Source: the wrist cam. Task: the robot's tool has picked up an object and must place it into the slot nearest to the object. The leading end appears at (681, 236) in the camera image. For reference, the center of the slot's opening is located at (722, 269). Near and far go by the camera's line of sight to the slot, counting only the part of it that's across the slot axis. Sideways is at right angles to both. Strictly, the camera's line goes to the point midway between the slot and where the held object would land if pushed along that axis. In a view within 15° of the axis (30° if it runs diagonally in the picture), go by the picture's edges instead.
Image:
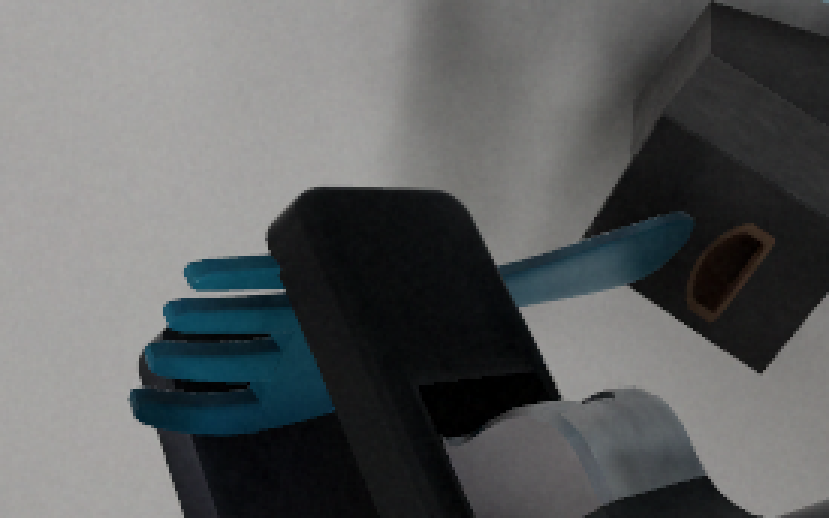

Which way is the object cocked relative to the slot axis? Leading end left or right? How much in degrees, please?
right, 17°

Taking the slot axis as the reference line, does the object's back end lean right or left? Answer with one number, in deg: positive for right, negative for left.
-17

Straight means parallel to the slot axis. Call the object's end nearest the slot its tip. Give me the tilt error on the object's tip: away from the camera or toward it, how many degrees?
Away from the camera, 11°

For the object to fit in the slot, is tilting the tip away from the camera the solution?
No

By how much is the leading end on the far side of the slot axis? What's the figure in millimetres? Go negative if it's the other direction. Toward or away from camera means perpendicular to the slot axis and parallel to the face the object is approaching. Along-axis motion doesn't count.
-2.9

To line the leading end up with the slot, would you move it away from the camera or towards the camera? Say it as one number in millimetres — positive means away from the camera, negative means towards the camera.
2.9

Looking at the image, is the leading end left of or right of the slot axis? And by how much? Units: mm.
left, 8.1 mm

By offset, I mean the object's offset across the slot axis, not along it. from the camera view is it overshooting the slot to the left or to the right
to the left
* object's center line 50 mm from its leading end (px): (509, 276)
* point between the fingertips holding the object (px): (294, 272)
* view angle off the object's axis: 26°
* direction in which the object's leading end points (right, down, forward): [0.61, -0.08, 0.79]
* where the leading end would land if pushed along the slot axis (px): (685, 229)
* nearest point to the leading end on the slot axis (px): (718, 276)
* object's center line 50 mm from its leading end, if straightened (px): (574, 399)
